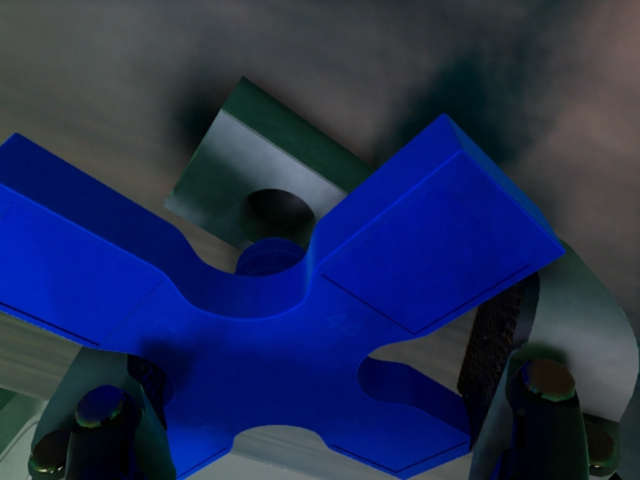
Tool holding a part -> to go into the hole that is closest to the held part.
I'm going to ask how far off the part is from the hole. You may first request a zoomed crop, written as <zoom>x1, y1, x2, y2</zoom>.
<zoom>140, 140, 410, 410</zoom>
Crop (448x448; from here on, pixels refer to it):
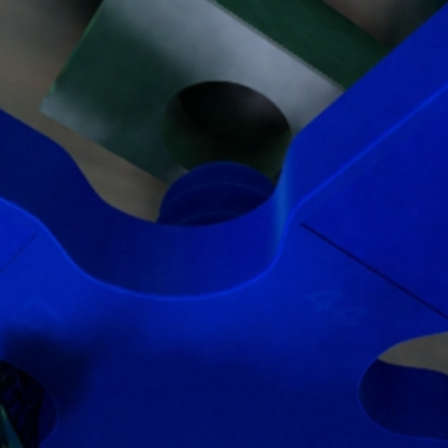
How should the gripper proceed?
Tilt the part's back end 6.9° left, pivoting on its leading end. Shift the part 2.9 mm left and 9.1 mm closer to the camera. Then slide it straight in.
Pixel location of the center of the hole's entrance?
(226,136)
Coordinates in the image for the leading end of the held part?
(227,195)
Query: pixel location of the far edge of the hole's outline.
(213,183)
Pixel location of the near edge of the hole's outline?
(241,84)
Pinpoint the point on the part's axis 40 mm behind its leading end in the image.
(208,396)
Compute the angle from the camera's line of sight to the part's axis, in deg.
43.0°
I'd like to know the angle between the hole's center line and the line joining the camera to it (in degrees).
39.9°
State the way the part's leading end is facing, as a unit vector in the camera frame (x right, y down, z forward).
[-0.01, -0.65, 0.76]
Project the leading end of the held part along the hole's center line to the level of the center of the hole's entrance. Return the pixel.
(231,178)
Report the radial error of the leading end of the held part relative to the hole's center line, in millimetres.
9.6 mm
